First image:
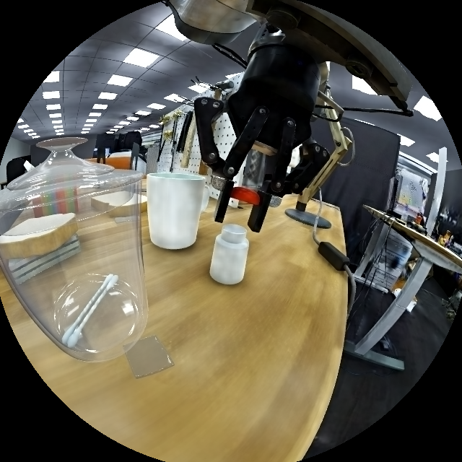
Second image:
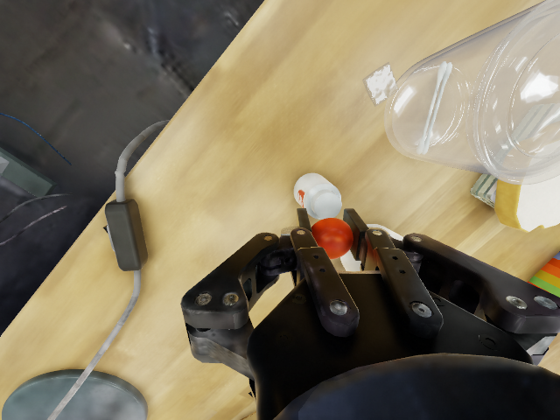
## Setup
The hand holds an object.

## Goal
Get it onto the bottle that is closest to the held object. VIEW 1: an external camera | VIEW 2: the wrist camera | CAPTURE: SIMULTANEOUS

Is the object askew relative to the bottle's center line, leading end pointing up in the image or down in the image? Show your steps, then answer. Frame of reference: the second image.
Leading end at [329, 236]
10 mm back along its center line: [332, 245]
If it were straight, that would be at [334, 243]
The difference has a component of 2.0 px down in the image
At about 1.4 px/mm, that's 2.0 / 1.4 = 1.4 mm
Its back end leans asin(1.4 / 10) = 8° that way, so its leading end points up in the image
So: up
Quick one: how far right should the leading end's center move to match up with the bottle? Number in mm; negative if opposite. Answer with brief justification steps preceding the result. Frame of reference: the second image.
Leading end at [329, 236], bottle at [328, 206]
Gap along the axis ≈ 22.4 mm
Pushed straight on, it lands at [319, 223]
Its miss has a component of 7.5 px left
Scale that way ≈ 1.26 px/mm
Offset = 7.5 / 1.26 = 6.0 mm
So: 6.0
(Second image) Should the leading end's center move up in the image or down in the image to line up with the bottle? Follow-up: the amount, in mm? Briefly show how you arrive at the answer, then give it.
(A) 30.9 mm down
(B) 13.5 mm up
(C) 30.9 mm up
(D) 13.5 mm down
Leading end at [329, 236], bottle at [328, 206]
Gap along the axis ≈ 22.4 mm
Pushed straight on, it lands at [319, 223]
Its miss has a component of 16.5 px down in the image
Scale that way ≈ 1.22 px/mm
Offset = 16.5 / 1.22 = 13.5 mm
So: B
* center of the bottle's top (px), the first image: [234, 228]
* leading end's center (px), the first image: [243, 201]
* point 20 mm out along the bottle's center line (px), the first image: [238, 206]
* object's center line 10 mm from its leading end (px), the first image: [246, 190]
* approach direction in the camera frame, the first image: [-0.16, 0.92, 0.37]
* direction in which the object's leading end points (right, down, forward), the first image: [-0.28, 0.94, 0.20]
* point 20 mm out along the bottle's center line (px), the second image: [338, 215]
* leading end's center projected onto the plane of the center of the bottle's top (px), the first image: [238, 223]
